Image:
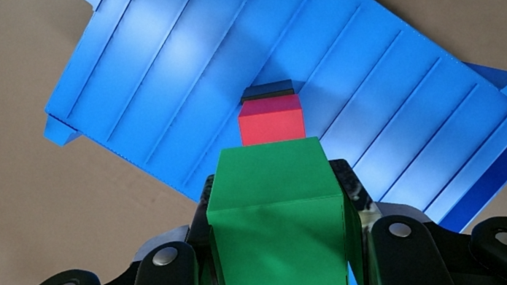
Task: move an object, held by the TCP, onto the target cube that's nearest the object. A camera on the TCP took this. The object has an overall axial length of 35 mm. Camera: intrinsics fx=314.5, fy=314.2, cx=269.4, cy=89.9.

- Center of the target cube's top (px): (274, 143)
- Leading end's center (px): (274, 184)
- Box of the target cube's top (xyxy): [237, 107, 310, 176]
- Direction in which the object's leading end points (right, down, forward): [-0.05, -0.28, 0.96]
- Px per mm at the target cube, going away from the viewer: 1.7
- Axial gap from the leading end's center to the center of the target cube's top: 55 mm
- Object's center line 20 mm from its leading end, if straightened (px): (274, 216)
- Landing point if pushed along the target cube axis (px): (276, 133)

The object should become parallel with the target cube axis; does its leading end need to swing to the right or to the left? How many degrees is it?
4° right

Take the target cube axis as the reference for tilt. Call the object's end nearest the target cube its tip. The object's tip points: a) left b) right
a

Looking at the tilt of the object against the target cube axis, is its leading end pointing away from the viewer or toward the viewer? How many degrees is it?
4° toward

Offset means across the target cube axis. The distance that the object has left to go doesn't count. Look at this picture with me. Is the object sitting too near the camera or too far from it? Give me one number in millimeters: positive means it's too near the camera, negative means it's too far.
+5 mm

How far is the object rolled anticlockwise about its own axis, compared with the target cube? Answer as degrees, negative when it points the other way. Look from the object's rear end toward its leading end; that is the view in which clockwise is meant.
-1

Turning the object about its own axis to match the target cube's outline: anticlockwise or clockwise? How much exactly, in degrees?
1° anticlockwise
